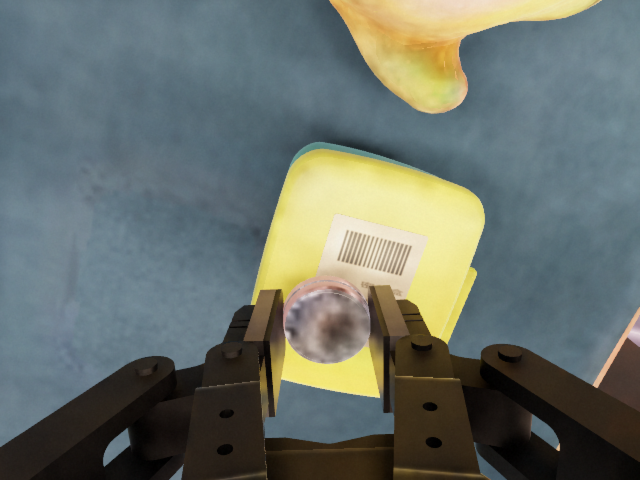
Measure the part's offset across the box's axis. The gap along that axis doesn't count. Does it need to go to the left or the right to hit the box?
right
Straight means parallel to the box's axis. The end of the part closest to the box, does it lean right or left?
It leans right.
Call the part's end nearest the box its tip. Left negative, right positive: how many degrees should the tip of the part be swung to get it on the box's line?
-4°
